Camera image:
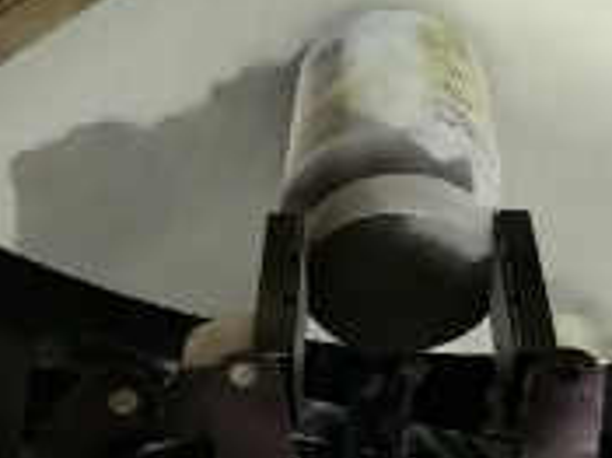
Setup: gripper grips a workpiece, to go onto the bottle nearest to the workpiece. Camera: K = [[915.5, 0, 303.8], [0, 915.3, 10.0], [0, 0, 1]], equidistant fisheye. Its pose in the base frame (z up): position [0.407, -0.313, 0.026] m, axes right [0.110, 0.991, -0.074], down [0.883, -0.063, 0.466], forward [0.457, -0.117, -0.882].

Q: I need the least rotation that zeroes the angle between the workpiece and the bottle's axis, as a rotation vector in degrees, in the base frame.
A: [1, 0, 0]
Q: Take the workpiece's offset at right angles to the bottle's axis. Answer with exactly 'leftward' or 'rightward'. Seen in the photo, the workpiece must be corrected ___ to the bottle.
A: leftward
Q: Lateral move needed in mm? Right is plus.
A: -1.5 mm
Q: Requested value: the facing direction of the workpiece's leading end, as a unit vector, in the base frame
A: [0.00, -0.01, -1.00]
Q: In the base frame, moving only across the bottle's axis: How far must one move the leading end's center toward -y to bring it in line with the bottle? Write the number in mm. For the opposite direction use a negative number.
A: 2.5
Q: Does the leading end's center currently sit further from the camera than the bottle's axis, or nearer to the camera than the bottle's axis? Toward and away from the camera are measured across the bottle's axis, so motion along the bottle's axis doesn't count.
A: nearer
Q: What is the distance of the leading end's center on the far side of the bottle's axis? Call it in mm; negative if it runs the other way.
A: -22.1
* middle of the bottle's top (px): (392, 306)
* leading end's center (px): (399, 249)
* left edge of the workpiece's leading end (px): (301, 250)
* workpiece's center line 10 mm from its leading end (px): (400, 284)
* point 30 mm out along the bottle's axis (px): (391, 412)
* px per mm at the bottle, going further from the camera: 3.1
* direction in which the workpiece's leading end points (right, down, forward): [0.06, -0.47, 0.88]
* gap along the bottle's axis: 5.3 mm
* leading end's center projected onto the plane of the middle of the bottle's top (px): (399, 232)
